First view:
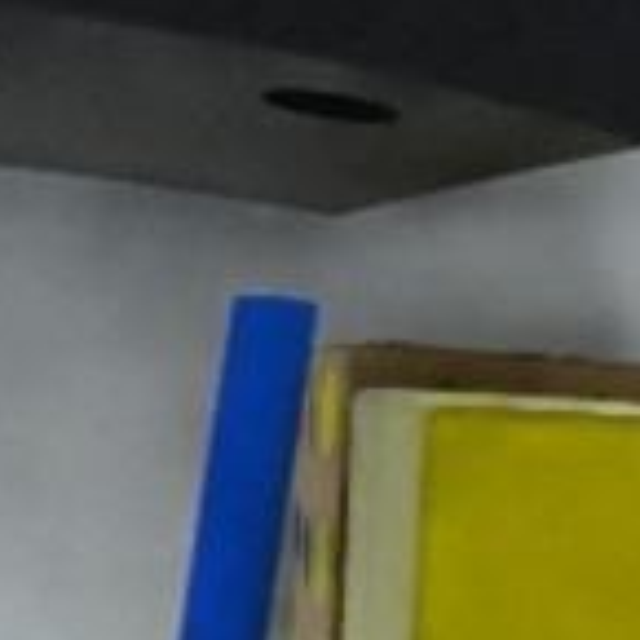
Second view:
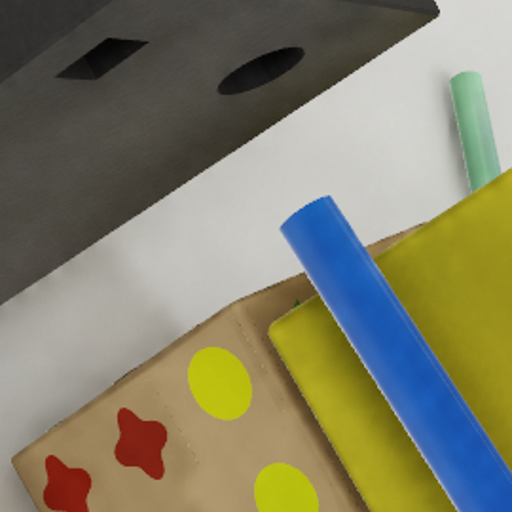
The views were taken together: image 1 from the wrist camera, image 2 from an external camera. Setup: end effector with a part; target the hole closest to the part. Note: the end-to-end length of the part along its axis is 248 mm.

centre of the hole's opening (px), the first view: (331, 106)
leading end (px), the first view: (275, 301)
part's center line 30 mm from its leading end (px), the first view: (229, 624)
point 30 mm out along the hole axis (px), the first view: (281, 428)
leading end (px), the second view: (304, 212)
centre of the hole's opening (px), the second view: (261, 71)
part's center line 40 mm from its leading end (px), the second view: (488, 492)
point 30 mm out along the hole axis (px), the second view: (369, 285)
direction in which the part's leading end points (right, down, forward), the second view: [-0.51, -0.81, 0.29]
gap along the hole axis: 18.5 mm
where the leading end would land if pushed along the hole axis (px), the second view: (238, 81)
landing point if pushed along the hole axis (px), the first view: (306, 107)
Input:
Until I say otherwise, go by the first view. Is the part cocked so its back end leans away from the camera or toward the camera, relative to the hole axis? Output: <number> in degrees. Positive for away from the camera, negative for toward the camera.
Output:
-8.0
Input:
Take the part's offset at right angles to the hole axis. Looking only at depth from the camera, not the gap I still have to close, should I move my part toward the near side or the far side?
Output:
Toward the near side.
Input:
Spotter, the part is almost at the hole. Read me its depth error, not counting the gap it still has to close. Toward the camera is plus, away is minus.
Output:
-2.1 mm
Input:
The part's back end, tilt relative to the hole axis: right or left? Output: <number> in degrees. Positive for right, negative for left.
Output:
0.3
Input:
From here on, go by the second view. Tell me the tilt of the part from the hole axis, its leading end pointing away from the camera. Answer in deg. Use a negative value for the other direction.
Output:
4.9
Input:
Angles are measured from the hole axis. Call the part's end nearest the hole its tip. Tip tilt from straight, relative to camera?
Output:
4.9° away from the camera.
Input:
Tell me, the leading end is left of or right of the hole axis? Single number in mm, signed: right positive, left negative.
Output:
-3.1
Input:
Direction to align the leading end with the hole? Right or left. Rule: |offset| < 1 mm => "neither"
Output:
right
